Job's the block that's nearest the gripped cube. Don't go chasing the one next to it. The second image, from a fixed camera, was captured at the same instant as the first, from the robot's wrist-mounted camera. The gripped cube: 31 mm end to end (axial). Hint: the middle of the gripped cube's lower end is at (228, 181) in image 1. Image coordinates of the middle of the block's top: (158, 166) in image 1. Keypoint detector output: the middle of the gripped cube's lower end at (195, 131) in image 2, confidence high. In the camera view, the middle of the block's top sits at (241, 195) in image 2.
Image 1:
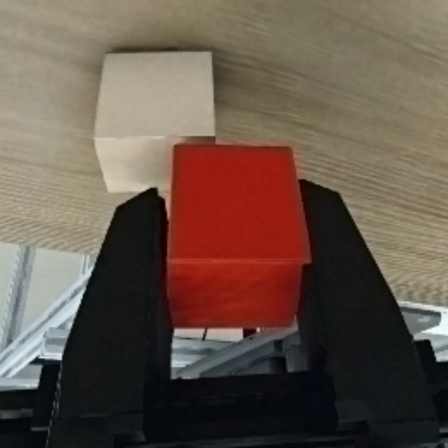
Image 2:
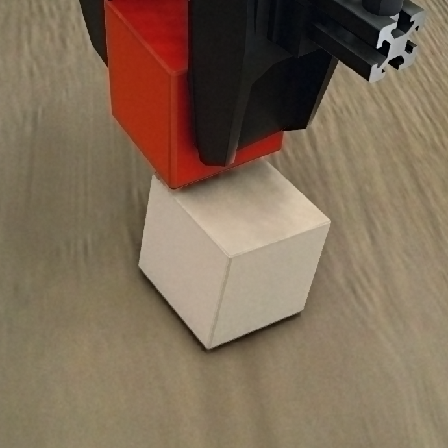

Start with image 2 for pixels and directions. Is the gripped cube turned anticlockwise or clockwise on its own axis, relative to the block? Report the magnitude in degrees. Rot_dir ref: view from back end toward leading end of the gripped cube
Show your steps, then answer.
Across its leading end, its midline runs from (139, 151) to (249, 112)
Matched to the block, that would run from (141, 154) to (246, 110)
So it's rolled about 4° clockwise
So: 4° clockwise

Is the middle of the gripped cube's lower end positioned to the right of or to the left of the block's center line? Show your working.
Leading end at (195, 131), block at (241, 195)
Gap along the axis ≈ 5.3 mm
Pushed straight on, it lands at (192, 150)
Its miss has a component of 58.6 px to the left
Scale that way ≈ 4.44 px/mm
Offset = 58.6 / 4.44 = 13.2 mm
So: Left

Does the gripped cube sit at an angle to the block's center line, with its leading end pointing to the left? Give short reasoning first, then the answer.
Leading end at (195, 131)
10 mm back along its center line: (196, 96)
If it were straight, that would be at (203, 94)
The difference has a component of 5.8 px to the left
At about 4.58 px/mm, that's 5.8 / 4.58 = 1.3 mm
Its back end leans asin(1.3 / 10) = 7° that way, so its leading end points to the right
So: No

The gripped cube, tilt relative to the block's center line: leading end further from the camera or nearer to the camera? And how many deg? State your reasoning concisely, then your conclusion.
If it were straight, the gripped cube would be seen about 57° from end-on
It's seen about 49° from end-on
Its back end leans 57 - 49 = 8° nearer to the camera, so its leading end points further from the camera
So: 8° further

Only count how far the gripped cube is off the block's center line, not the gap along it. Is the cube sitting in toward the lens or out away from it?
out
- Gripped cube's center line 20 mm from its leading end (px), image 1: (231, 252)
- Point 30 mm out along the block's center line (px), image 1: (153, 286)
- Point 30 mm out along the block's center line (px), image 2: (271, 78)
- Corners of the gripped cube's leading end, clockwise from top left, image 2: (109, 113), (216, 78), (284, 150), (171, 193)
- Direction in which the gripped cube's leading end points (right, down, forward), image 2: [-0.05, 0.68, 0.73]
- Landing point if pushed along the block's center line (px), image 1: (227, 162)

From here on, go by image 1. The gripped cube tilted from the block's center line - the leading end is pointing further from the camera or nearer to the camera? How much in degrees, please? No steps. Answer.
11° further
